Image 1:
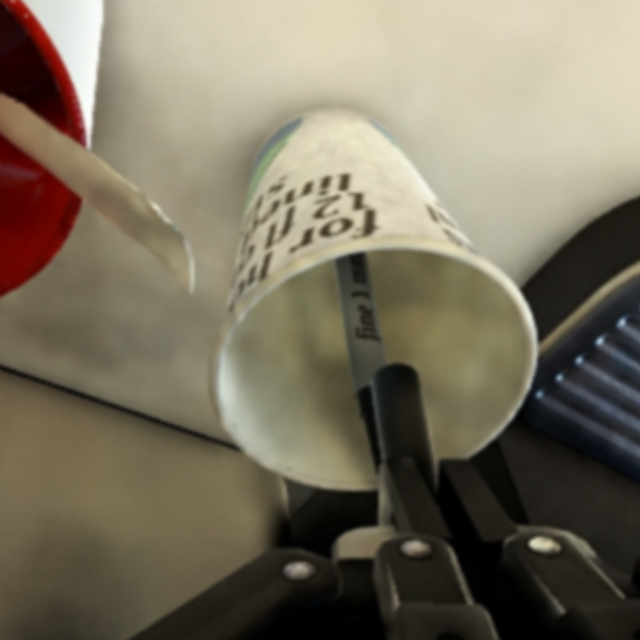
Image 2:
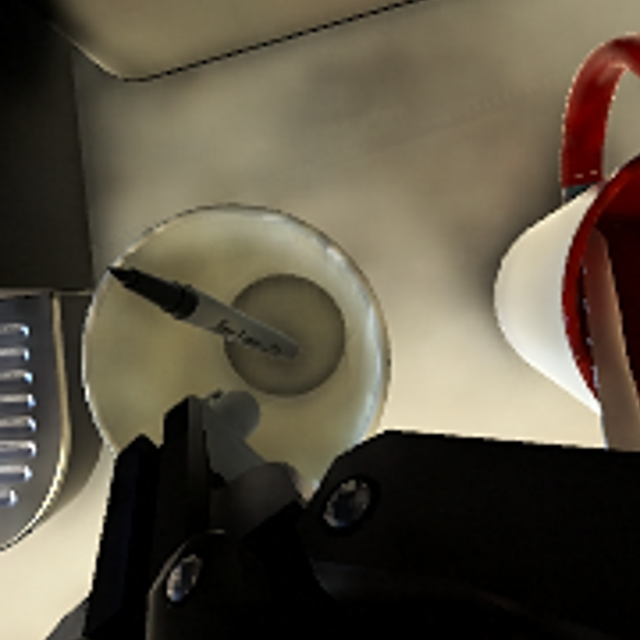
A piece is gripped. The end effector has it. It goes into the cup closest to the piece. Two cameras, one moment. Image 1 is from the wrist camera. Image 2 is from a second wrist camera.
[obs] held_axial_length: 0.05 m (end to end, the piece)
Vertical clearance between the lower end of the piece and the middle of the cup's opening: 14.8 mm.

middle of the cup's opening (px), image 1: [373, 383]
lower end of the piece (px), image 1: [395, 381]
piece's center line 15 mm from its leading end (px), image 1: [403, 424]
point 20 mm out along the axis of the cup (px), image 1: [385, 434]
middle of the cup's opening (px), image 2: [225, 360]
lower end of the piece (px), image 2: [237, 414]
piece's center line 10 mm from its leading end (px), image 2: [229, 421]
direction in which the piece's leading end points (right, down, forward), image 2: [0.20, 0.06, 0.98]
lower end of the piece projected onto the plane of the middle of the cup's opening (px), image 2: [249, 402]
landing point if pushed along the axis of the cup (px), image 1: [385, 344]
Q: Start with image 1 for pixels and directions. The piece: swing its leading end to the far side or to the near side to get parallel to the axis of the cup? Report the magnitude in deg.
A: 0°
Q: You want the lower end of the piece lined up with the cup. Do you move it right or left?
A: left
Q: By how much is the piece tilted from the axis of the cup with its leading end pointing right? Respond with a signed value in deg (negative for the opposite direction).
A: 3
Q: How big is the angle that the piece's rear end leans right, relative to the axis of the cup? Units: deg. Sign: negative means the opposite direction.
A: -3
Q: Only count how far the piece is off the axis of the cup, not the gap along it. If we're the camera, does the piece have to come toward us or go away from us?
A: away from us
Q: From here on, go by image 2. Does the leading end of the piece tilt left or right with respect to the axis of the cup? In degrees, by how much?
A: 1° left
